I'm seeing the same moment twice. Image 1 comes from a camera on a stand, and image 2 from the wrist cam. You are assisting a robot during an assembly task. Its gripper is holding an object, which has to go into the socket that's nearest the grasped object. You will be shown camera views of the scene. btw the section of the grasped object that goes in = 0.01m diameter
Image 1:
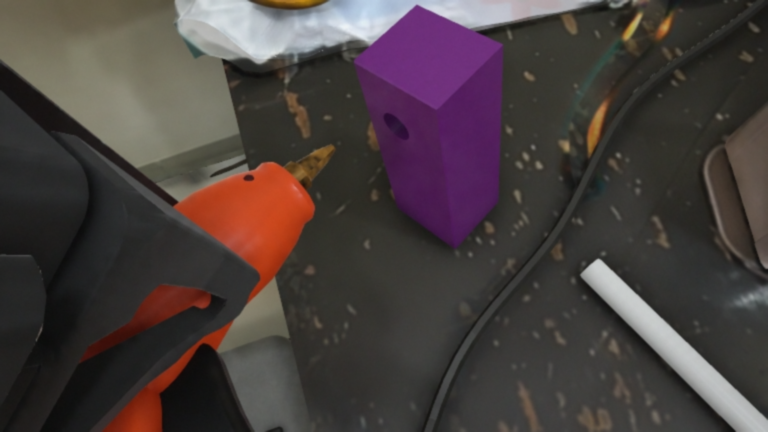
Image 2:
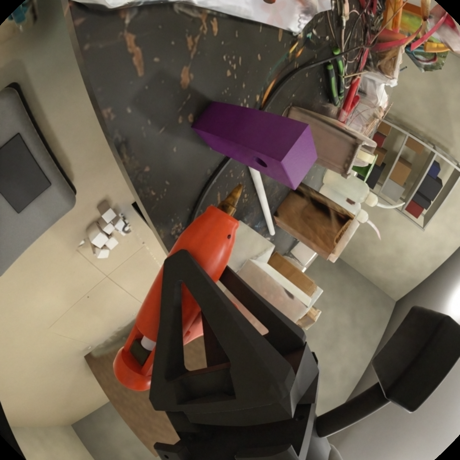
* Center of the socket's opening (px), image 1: (396,126)
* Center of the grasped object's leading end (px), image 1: (332,147)
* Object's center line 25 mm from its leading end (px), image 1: (273,196)
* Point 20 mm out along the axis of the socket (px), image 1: (354,167)
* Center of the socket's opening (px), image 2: (259,161)
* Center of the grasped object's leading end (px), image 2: (241,184)
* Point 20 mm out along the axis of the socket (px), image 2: (241,186)
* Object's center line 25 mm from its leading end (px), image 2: (218,222)
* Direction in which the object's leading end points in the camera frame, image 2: [0.51, -0.86, -0.01]
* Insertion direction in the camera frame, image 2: [0.60, -0.80, -0.06]
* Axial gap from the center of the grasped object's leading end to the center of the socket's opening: 20.6 mm
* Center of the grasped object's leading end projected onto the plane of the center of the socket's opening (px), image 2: (261,157)
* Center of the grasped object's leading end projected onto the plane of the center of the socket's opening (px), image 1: (376,106)

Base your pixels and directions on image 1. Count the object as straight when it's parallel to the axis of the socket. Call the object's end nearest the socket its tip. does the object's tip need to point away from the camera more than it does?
no

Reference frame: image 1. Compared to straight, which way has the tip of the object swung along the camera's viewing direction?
Away from the camera

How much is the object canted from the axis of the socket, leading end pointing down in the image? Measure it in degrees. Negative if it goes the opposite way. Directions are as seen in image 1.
+2.9

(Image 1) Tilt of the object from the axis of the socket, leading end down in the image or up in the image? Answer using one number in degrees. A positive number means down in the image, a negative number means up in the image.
+2.9

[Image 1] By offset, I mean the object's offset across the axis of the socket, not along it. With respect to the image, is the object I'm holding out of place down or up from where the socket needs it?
up

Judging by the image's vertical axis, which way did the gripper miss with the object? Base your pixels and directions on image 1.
Up

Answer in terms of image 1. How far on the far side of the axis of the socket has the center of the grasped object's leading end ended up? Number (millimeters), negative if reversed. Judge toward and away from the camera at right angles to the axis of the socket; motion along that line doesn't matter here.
+0.4

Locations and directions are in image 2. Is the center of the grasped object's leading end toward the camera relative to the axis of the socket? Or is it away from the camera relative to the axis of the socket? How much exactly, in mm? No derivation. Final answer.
Toward, 9.1 mm

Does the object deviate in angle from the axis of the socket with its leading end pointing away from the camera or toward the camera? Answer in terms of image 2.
Away

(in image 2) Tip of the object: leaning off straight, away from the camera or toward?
Away
